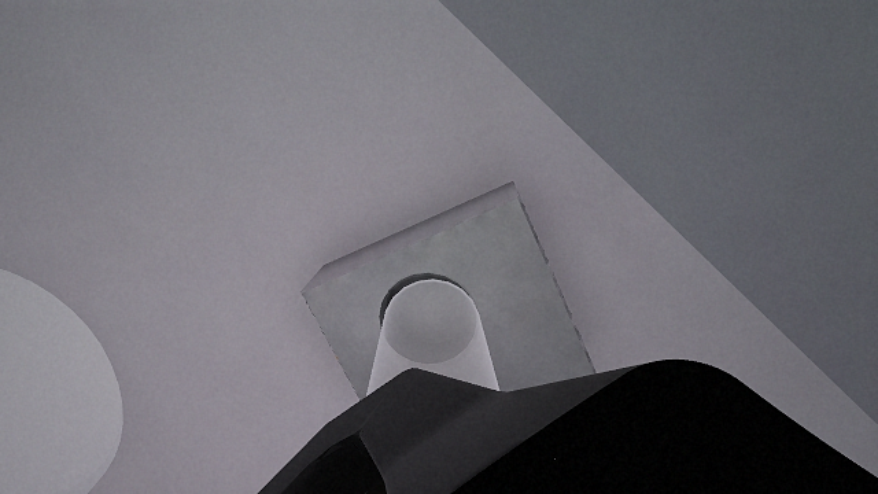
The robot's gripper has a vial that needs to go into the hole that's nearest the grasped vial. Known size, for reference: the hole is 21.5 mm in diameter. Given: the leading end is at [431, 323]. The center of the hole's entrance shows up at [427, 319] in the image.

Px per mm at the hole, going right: 4.5
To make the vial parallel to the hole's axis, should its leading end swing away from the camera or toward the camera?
Toward
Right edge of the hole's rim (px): [475, 329]
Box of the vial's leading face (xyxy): [384, 278, 479, 368]
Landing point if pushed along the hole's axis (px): [432, 320]
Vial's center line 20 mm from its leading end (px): [432, 360]
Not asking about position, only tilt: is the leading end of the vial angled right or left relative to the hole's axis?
Left
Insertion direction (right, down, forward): [0.06, -0.26, 0.96]
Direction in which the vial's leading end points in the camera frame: [-0.02, -0.21, 0.98]
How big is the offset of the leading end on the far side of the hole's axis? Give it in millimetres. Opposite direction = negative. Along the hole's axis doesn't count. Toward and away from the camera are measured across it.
0.0
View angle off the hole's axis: 23 degrees
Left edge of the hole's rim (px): [379, 309]
